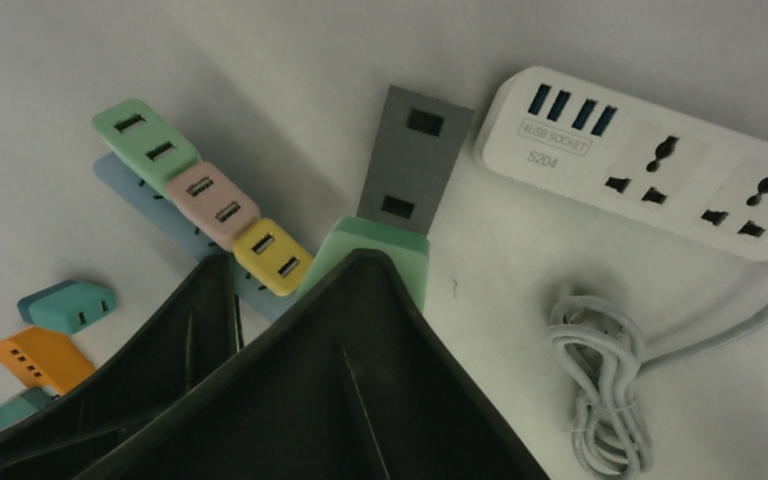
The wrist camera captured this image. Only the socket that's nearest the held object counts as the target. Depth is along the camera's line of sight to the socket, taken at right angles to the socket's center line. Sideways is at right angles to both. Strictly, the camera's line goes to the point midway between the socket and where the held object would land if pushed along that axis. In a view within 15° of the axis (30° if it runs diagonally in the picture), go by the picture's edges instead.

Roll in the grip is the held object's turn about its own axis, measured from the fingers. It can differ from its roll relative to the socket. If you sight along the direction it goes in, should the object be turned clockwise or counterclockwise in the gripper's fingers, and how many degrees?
Clockwise, 9 degrees

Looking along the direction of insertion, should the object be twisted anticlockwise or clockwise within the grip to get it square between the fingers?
clockwise

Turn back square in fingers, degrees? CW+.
+9°

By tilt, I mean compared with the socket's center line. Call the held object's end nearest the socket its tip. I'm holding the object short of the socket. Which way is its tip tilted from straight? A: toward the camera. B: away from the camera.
A

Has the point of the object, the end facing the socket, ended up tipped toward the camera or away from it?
Toward the camera

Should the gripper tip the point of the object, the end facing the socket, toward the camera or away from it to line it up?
Away from it

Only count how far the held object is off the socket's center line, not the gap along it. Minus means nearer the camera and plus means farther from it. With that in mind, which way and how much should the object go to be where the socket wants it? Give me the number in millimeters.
-6.5 mm
